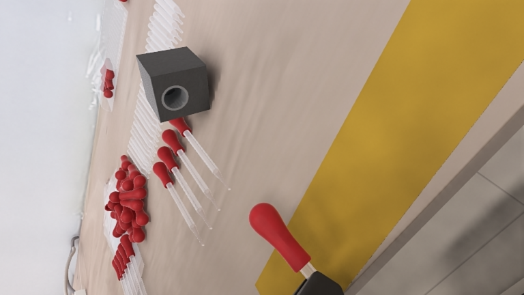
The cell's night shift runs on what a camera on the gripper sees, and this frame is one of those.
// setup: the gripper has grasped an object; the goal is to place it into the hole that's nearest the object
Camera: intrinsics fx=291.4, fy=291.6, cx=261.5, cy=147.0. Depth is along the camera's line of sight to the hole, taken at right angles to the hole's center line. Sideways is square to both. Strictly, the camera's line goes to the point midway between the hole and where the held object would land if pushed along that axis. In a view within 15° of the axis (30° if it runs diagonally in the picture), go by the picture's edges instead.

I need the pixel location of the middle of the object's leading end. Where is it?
(254, 206)

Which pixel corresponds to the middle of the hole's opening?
(175, 98)

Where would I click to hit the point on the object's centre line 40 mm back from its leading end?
(307, 269)

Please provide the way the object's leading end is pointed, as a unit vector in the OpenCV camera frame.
[-0.65, -0.69, 0.32]

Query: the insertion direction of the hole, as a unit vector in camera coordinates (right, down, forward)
[-0.52, -0.56, 0.65]

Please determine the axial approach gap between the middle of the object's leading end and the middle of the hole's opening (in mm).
125.9 mm

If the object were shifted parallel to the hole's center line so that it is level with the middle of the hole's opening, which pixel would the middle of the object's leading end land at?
(175, 98)

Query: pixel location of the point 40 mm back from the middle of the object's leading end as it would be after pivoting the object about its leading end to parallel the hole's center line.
(300, 270)

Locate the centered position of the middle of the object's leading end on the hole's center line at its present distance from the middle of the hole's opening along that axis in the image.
(253, 206)

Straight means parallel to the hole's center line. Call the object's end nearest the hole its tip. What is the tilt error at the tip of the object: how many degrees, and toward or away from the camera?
21° toward the camera

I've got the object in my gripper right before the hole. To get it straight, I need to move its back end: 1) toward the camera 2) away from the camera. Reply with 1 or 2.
1
